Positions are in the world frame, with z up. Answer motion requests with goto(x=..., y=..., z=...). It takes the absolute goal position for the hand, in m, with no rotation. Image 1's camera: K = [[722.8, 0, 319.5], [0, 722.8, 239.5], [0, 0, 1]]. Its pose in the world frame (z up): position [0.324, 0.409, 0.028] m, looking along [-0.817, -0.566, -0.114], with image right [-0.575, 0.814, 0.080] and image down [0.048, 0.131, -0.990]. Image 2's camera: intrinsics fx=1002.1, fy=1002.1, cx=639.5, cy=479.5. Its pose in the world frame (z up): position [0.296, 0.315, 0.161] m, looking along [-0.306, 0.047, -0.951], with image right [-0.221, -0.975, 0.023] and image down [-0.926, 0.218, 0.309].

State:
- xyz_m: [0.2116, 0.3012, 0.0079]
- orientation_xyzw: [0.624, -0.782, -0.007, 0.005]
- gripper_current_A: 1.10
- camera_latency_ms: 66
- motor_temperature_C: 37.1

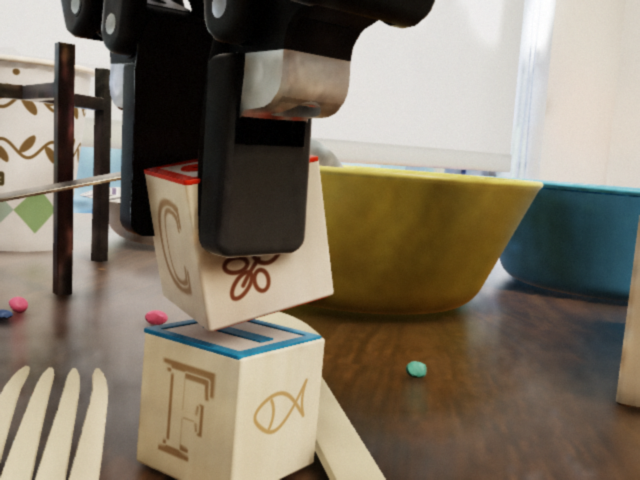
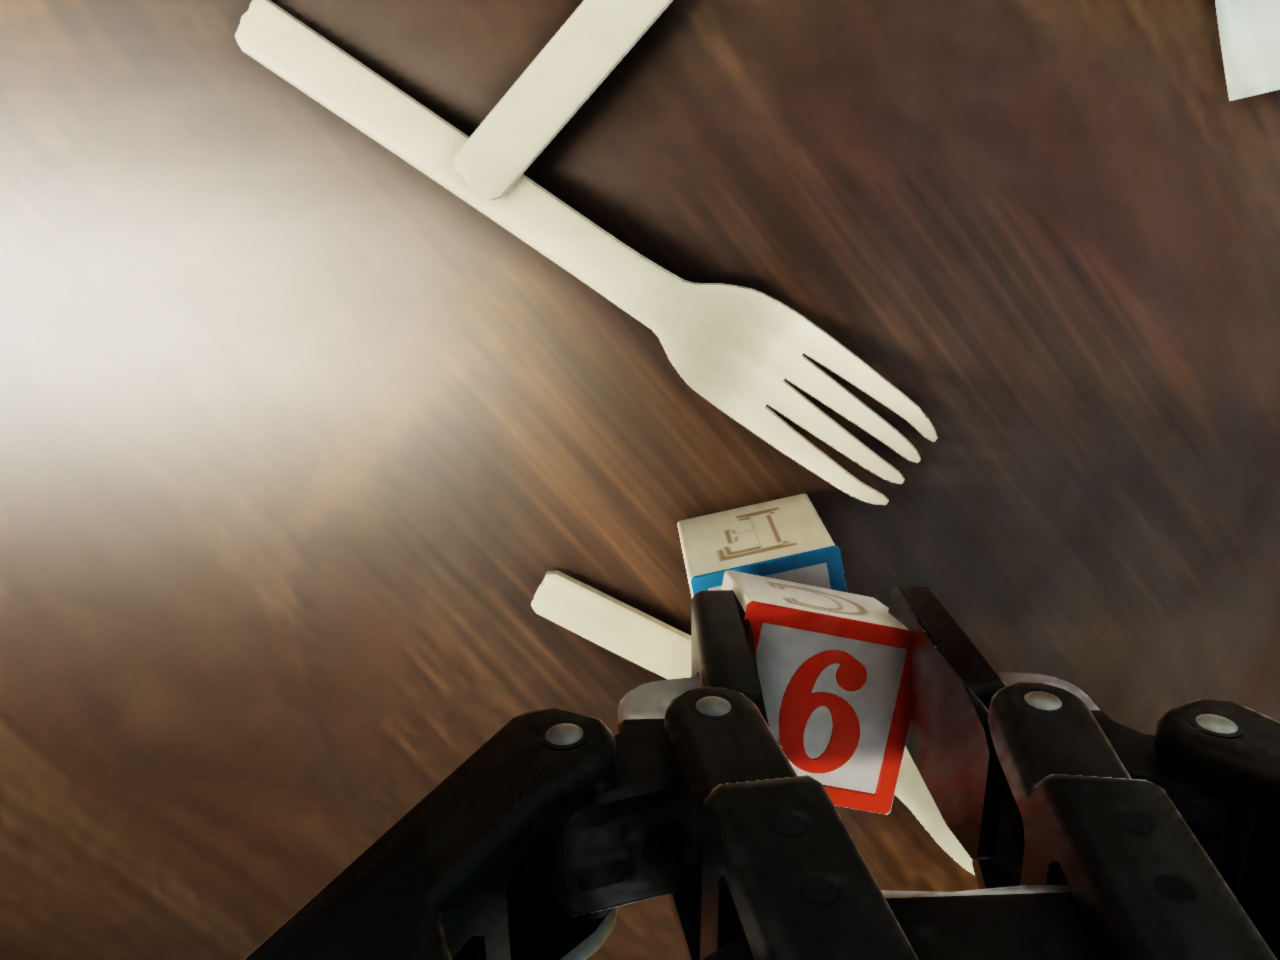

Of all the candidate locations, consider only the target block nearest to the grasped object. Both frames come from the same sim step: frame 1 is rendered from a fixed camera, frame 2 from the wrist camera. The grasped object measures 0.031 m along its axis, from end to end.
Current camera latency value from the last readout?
66 ms

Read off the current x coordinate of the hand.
0.2116

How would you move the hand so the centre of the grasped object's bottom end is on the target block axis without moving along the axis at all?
goto(x=0.2143, y=0.3011, z=0.0079)
